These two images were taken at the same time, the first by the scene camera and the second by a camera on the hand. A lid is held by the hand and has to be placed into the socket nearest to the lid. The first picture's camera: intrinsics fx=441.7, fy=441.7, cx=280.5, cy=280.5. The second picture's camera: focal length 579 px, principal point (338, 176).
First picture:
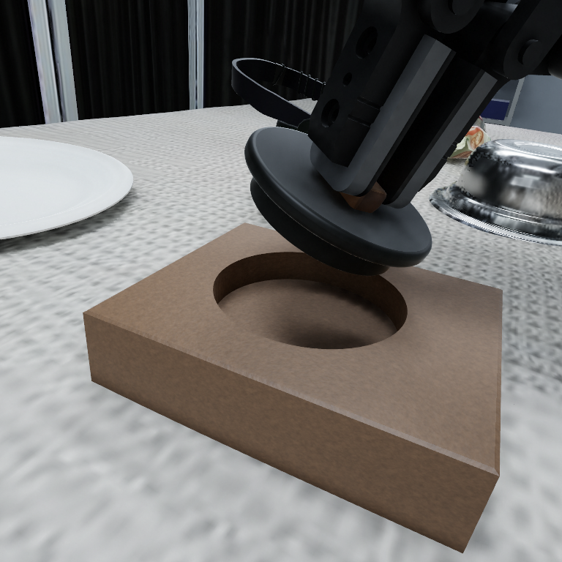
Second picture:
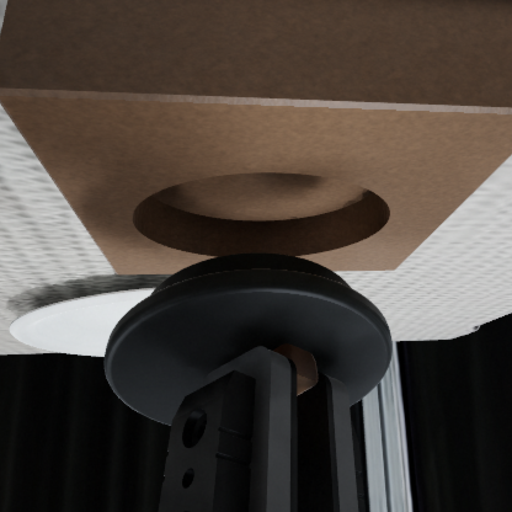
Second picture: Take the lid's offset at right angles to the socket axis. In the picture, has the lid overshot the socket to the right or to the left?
It has overshot to the left.

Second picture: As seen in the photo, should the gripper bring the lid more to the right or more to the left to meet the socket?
It should bring it more to the right.

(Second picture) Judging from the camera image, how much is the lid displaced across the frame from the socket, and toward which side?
2.8 mm toward the left

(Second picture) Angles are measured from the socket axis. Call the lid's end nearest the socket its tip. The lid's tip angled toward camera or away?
away

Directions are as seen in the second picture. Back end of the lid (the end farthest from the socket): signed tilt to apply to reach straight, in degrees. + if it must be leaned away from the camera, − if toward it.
23.8°

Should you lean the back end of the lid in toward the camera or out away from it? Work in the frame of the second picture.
away
